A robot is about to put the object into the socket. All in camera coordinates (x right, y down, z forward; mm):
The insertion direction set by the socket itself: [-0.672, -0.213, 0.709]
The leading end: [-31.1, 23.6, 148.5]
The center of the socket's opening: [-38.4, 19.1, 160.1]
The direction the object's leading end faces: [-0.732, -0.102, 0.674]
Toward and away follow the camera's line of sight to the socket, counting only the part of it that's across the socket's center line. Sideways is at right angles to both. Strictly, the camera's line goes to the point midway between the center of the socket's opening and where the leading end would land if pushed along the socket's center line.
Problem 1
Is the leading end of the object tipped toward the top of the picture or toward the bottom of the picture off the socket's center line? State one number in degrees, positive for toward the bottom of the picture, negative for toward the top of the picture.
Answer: 8
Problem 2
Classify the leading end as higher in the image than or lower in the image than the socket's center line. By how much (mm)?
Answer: Lower, 3 mm
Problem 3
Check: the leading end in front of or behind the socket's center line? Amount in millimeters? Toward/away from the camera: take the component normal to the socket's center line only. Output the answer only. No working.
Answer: In front, 1 mm
